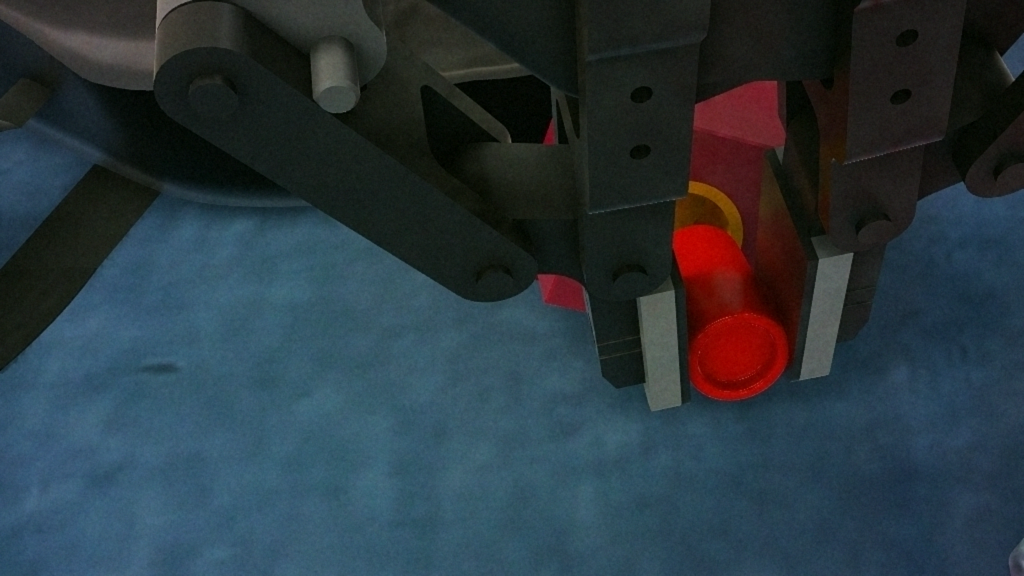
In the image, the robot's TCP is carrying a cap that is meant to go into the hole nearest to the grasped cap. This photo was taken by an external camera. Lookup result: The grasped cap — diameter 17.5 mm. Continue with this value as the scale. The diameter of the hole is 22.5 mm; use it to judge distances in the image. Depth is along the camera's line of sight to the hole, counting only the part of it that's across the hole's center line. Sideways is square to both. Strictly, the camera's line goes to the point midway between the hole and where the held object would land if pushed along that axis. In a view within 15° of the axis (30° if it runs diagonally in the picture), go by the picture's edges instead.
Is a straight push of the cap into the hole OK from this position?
No. Tilt the cap's tail end 2 deg away from the viewer, pivoting on its leading end. Shift the cap 1.9 mm to the left. Then slide it straight in.
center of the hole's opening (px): [673, 243]
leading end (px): [694, 265]
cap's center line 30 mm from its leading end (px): [736, 355]
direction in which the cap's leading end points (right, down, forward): [-0.09, -0.51, 0.85]
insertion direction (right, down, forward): [-0.11, -0.54, 0.83]
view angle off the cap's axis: 33 deg
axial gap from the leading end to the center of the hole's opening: 9.0 mm
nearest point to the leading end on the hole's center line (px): [684, 268]
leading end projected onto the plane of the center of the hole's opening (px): [683, 240]
